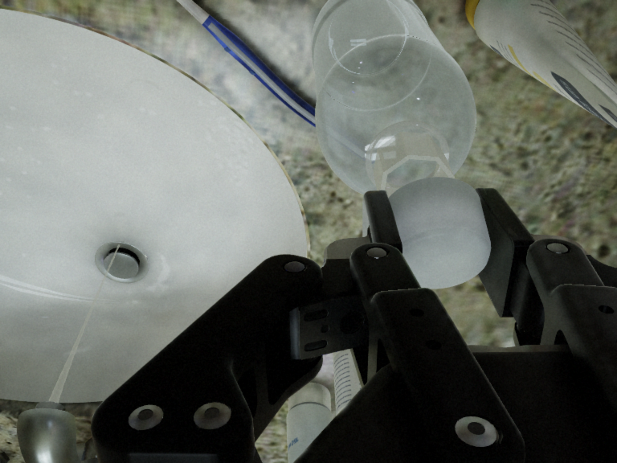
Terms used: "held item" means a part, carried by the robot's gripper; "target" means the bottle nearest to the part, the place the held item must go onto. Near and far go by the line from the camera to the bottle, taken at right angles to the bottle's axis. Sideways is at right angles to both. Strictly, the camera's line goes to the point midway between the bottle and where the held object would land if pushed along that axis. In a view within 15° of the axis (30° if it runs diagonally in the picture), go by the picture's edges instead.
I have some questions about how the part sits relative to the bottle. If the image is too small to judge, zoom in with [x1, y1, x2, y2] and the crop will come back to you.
[350, 60, 540, 250]
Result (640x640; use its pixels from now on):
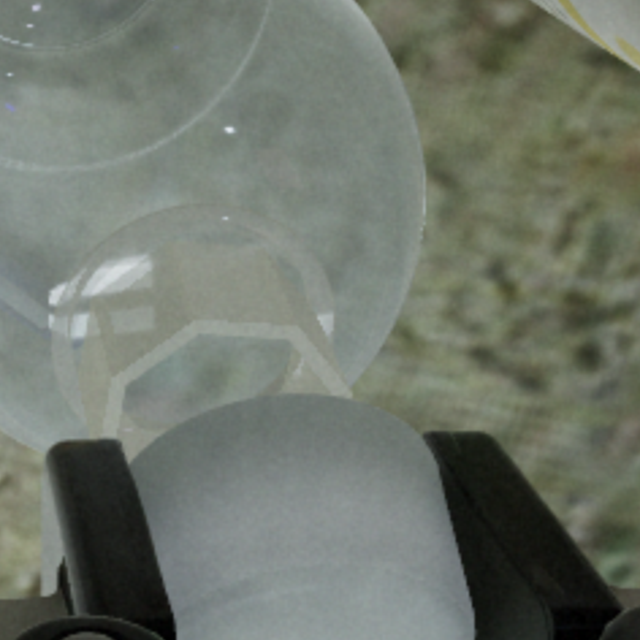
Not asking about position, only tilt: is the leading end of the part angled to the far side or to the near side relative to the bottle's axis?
Near side
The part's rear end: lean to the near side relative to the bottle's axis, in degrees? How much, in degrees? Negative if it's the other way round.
-14
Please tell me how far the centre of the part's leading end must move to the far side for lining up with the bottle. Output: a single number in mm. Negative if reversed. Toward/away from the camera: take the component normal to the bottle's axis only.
-2.9
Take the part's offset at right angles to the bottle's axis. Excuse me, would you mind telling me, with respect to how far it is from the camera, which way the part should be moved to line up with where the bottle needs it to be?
Nearer the camera
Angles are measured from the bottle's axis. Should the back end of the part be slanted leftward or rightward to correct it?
It should be slanted rightward.
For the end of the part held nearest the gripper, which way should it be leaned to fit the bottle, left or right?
right
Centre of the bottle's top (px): (222, 430)
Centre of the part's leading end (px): (269, 509)
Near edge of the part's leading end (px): (231, 400)
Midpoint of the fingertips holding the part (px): (257, 534)
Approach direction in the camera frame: [0.00, -0.58, 0.82]
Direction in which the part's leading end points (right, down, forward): [0.00, -0.77, 0.64]
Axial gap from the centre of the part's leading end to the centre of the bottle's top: 10.0 mm
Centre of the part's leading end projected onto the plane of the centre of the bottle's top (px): (250, 449)
